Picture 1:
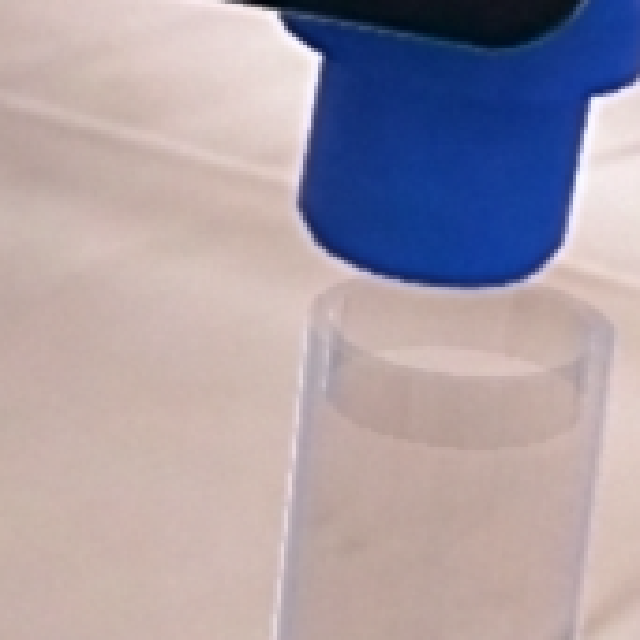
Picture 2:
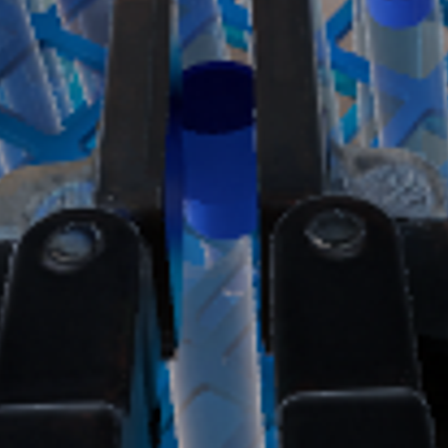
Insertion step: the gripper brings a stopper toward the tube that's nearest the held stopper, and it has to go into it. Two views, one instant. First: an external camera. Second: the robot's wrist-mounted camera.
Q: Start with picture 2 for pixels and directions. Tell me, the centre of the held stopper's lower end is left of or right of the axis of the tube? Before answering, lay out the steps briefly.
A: Bottom at (227, 214), tube at (201, 232)
Gap along the axis ≈ 4.6 mm
Pushed straight in, it lands at (229, 239)
Its miss has a component of 27.2 px right
Scale that way ≈ 8.14 px/mm
Offset = 27.2 / 8.14 = 3.3 mm
=> right
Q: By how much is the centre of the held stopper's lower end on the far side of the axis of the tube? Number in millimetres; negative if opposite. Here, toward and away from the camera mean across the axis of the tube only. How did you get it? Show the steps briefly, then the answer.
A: Picture 2: bottom at (227, 214), tube at (201, 232)
Picture 1: bottom at (428, 242), tube at (463, 326)
Let g be the gap along the axis, d the offset away from picture 2's camera, and s the offset to the right in picture 2
s ≈ 3.3 mm
In picture 2 it looks 1.8 mm out along the axis: 0.66 g + 0.75 d - 0.01 s = 1.8
In picture 1 it looks 3.0 mm out along the axis: 0.93 g - 0.37 s = 3.0
Solving: g = 4.5 mm, d = -1.6 mm
=> -1.6
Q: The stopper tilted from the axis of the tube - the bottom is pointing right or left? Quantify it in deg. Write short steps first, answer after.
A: Bottom at (227, 214)
10 mm back along its center line: (222, 152)
If it were straight, that would be at (222, 156)
The difference has a component of 0.1 px right
At about 8.51 px/mm, that's 0.1 / 8.51 = 0.0 mm
Its rear end leans asin(0.0 / 10) = 0° that way
=> 0 deg
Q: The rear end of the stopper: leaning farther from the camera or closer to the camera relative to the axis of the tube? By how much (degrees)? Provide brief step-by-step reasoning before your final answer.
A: If it were straight, the stopper would be seen about 42° from end-on
It's seen about 46° from end-on
Its rear end leans 46 - 42 = 4° farther from the camera, so its bottom points closer to the camera
=> farther, 4 deg
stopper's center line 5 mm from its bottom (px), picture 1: (449, 119)
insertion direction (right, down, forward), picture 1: [-0.16, 0.95, 0.27]
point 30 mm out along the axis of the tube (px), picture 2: (183, 53)
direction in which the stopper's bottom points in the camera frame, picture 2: [0.02, 0.84, 0.55]
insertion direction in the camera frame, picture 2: [0.01, 0.80, 0.60]
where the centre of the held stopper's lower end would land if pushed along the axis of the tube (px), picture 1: (416, 356)
